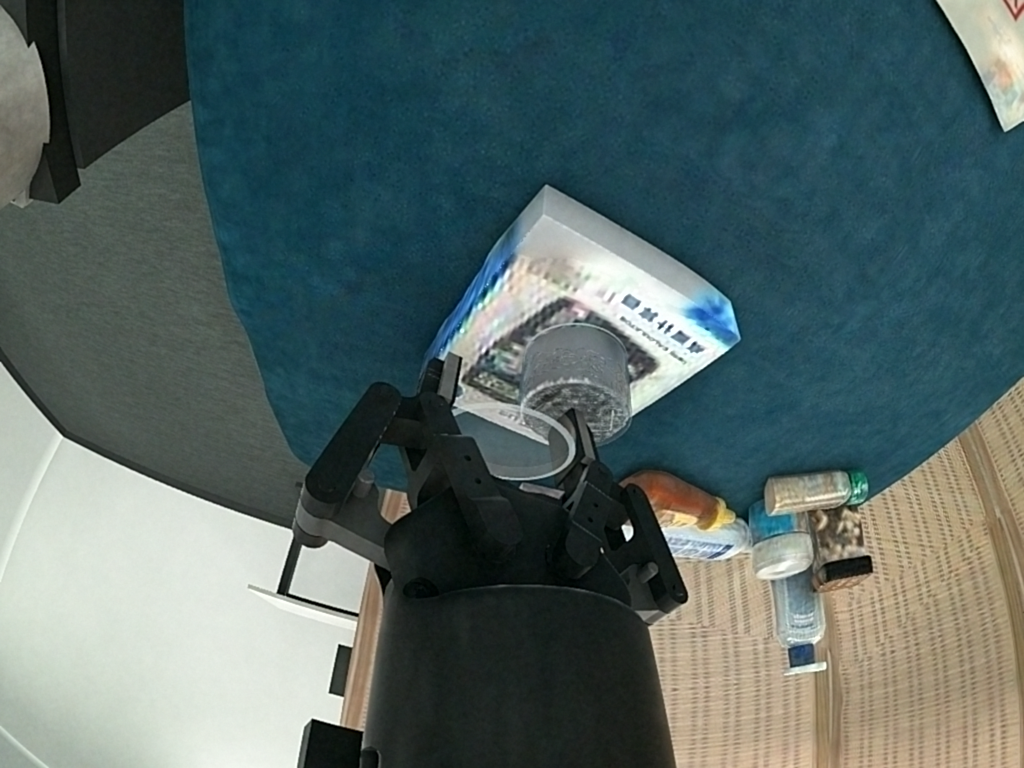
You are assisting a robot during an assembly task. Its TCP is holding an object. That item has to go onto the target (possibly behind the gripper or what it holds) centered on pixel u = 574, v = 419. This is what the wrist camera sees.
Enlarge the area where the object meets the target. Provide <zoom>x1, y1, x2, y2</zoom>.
<zoom>340, 190, 730, 580</zoom>
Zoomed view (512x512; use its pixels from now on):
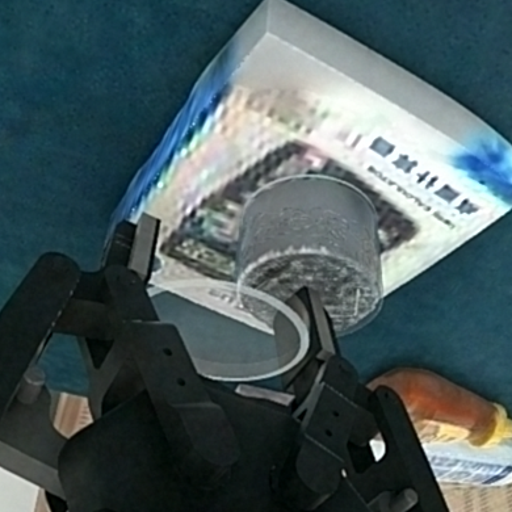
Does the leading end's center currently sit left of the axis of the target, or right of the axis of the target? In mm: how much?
30.4 mm left
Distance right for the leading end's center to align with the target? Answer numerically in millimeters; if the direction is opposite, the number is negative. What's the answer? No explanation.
30.4
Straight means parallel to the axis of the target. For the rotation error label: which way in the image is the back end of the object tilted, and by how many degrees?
Left, 2°
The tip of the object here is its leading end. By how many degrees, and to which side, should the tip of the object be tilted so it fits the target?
2° to the left
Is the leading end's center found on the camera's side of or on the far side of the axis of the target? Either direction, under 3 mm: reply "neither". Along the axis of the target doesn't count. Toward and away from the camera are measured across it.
camera's side
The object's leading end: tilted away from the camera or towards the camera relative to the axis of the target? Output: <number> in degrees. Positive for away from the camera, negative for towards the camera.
1
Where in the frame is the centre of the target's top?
(307, 301)
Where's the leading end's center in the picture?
(219, 319)
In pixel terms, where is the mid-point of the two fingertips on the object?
(220, 274)
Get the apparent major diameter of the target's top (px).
152
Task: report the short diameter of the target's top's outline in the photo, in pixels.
88
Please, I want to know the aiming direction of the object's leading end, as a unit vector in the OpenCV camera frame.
[0.14, -0.76, 0.63]
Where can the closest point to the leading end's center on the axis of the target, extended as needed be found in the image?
(305, 355)
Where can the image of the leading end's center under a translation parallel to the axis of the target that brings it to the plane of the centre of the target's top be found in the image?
(226, 264)
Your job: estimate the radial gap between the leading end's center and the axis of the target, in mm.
36.1
